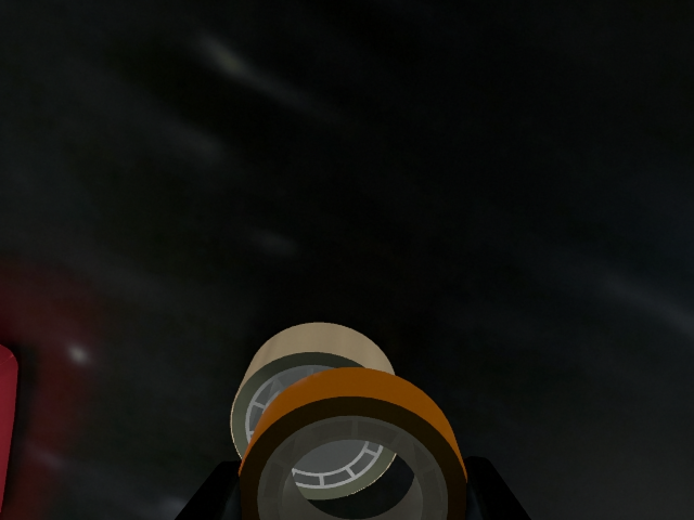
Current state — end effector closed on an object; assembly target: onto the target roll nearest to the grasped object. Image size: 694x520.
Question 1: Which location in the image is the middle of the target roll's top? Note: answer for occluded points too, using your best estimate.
(315, 429)

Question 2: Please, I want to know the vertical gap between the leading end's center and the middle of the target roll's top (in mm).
19.6 mm

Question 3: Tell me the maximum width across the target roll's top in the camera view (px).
173 px

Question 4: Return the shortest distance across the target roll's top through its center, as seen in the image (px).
149 px

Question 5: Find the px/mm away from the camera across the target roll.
3.6

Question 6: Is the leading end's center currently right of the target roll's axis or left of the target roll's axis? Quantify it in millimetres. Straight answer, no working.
Right, 9.1 mm

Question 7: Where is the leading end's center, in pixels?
(353, 464)

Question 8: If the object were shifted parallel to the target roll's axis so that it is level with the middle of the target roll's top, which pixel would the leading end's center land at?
(354, 411)

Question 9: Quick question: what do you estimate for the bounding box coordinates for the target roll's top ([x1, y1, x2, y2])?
[229, 350, 402, 501]

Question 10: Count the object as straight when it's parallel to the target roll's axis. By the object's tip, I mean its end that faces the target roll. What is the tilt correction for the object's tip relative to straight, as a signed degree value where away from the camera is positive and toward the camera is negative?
-5°

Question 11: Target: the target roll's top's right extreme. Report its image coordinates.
(402, 437)

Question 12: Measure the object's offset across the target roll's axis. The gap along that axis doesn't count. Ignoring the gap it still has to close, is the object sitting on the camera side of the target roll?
Yes

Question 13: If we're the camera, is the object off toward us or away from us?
toward us

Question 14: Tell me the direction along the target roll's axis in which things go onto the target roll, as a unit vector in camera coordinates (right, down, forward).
[0.03, -0.27, 0.96]

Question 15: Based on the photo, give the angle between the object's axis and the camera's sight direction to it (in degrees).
33°
